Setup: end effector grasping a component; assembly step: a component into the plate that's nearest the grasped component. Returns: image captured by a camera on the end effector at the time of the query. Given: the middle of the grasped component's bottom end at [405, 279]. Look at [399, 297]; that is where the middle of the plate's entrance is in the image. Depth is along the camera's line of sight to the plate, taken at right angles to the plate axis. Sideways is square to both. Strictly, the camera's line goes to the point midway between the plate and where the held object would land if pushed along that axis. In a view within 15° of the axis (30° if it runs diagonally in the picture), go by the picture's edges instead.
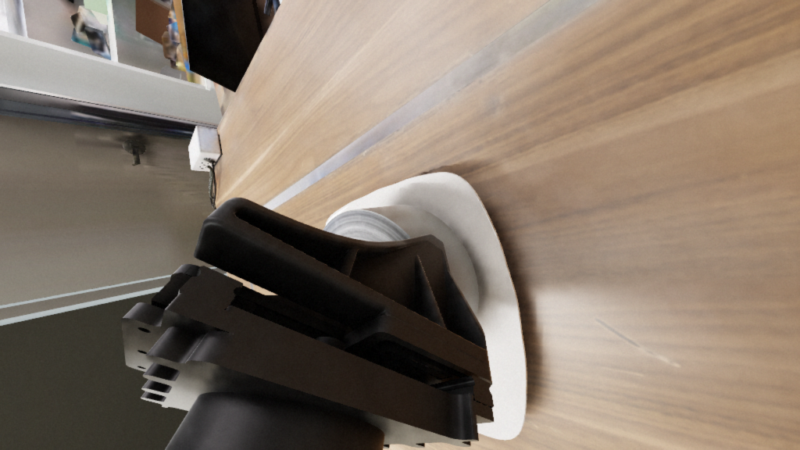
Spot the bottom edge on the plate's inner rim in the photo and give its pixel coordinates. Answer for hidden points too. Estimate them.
[447, 412]

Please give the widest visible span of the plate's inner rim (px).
233

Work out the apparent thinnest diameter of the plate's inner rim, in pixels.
160

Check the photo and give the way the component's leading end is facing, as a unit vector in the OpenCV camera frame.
[0.61, -0.13, 0.78]

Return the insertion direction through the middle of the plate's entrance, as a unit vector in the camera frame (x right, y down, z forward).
[0.66, -0.09, 0.75]

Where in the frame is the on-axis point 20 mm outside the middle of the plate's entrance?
[385, 304]

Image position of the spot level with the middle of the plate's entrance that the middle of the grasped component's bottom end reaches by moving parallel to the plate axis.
[408, 278]

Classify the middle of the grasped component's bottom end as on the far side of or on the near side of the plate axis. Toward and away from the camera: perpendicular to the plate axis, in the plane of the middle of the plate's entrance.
Near side

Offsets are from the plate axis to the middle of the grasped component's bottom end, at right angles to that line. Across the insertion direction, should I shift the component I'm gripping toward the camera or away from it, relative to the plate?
I should shift it away from the camera.

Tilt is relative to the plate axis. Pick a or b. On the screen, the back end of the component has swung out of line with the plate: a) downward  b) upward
a

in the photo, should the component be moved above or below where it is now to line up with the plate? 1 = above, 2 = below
2

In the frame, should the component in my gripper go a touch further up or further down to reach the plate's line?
down

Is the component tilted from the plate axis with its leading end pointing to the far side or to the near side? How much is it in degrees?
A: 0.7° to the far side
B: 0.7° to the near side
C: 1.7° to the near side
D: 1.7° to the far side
D

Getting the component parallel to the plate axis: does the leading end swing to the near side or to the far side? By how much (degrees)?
1.7° to the near side
